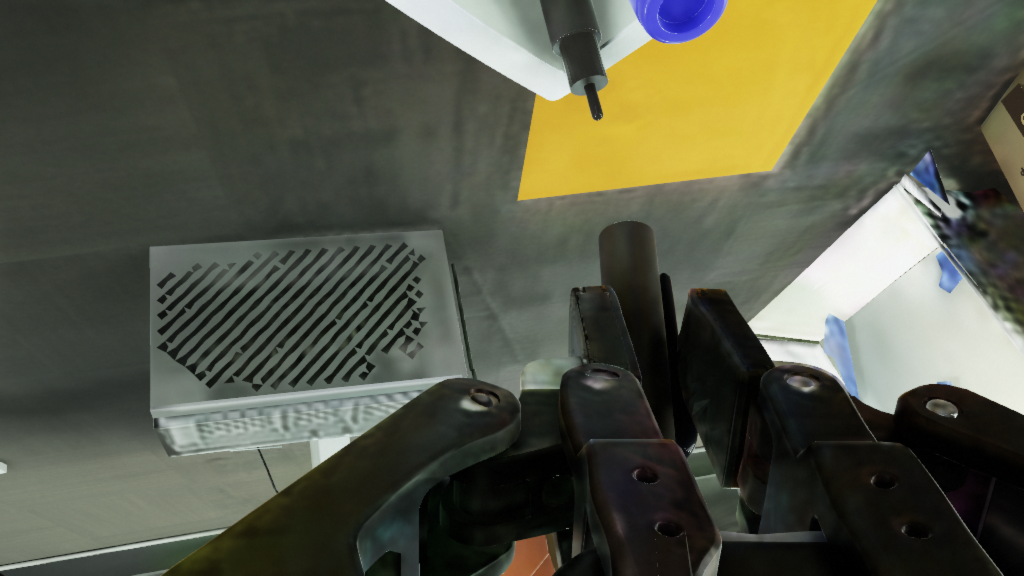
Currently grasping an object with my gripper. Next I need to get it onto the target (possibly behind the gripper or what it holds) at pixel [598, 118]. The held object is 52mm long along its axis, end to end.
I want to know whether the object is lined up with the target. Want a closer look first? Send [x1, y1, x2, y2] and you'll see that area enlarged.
[420, 50, 750, 380]
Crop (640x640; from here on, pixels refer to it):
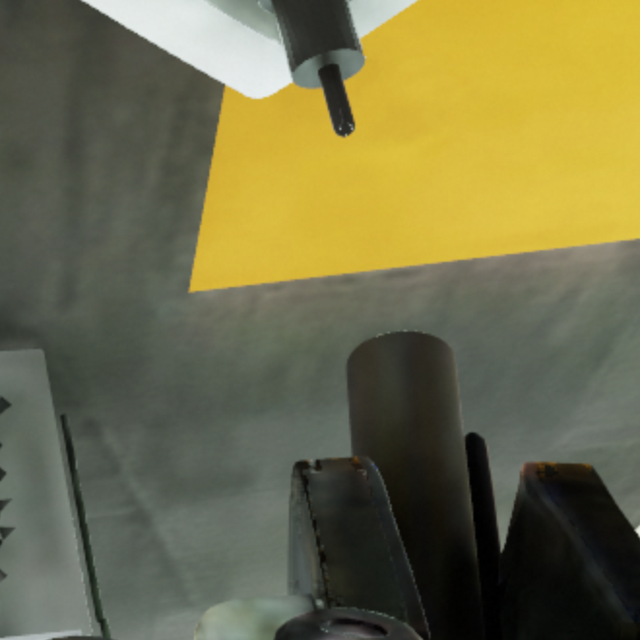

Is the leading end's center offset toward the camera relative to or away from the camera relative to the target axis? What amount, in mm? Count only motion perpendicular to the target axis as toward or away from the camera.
away, 3.8 mm

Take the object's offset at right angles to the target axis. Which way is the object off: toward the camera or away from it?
Away from the camera, 3.8 mm.

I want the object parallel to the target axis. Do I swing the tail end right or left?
right

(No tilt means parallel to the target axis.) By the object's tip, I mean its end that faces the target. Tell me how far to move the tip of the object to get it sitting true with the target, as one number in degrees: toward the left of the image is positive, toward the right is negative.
8°

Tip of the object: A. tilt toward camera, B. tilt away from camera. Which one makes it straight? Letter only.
A
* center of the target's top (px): [346, 133]
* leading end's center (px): [400, 362]
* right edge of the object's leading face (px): [455, 353]
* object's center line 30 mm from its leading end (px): [421, 596]
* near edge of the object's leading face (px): [392, 330]
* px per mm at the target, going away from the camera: 4.8
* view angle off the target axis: 55°
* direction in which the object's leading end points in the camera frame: [0.00, -0.84, 0.54]
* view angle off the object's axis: 55°

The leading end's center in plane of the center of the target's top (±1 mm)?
no
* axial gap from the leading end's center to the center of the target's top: 29.4 mm
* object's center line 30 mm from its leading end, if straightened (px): [468, 605]
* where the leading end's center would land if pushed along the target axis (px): [342, 153]
